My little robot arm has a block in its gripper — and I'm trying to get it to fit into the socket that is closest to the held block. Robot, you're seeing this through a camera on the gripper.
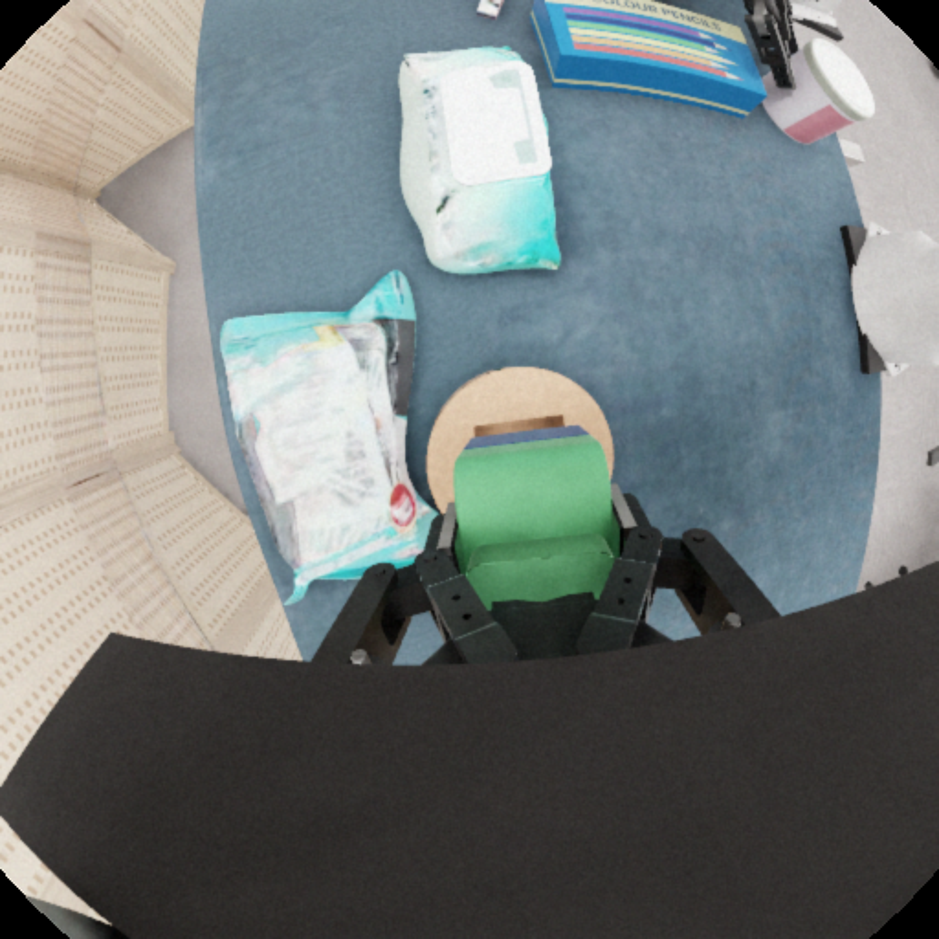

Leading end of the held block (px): (531, 484)
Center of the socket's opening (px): (523, 464)
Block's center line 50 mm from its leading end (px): (534, 512)
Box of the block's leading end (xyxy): [470, 424, 588, 539]
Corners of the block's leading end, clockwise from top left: (470, 437), (579, 424), (588, 528), (485, 539)
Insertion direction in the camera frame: [-0.05, -0.25, 0.97]
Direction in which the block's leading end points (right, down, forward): [0.11, -0.22, 0.97]
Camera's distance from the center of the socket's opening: 30.4 cm

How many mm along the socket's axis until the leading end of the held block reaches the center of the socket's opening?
Unclear from this far: about 39 to 71 mm. A closer look would help.
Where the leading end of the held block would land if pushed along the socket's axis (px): (513, 458)
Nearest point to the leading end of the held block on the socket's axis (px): (543, 491)
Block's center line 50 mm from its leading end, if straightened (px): (552, 514)

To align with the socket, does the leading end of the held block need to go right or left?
Right

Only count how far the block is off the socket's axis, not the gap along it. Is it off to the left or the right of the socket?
left

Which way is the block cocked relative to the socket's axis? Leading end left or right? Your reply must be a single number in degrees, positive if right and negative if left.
9

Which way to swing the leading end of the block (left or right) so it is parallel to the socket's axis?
Left

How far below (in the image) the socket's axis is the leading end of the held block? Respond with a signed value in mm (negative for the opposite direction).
-4.4

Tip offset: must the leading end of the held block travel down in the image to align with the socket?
Yes

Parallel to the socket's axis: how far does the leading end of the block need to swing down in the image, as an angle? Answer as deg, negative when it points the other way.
-1

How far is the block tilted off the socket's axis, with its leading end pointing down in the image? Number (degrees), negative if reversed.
1
